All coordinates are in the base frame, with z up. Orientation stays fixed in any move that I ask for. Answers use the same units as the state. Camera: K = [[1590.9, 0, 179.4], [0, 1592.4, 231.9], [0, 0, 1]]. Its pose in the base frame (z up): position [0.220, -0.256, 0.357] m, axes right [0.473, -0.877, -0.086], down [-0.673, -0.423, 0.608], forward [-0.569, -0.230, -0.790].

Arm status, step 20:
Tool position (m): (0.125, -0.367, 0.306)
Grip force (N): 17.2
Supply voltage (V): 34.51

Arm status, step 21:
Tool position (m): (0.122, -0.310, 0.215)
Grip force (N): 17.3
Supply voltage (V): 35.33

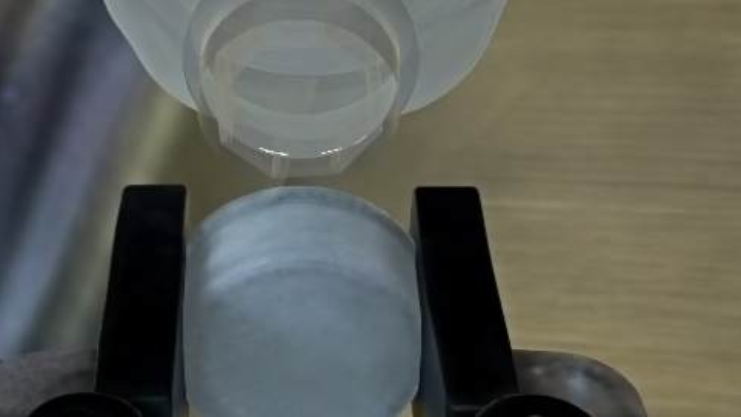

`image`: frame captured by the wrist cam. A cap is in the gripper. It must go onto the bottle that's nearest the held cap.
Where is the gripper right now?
(0.122, -0.310, 0.215)
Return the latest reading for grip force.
17.3 N
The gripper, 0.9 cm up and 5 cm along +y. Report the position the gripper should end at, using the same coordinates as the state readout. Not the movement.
(0.122, -0.260, 0.224)
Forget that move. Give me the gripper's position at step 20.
(0.125, -0.367, 0.306)
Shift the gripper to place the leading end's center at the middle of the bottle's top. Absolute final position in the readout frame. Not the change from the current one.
(0.125, -0.307, 0.184)
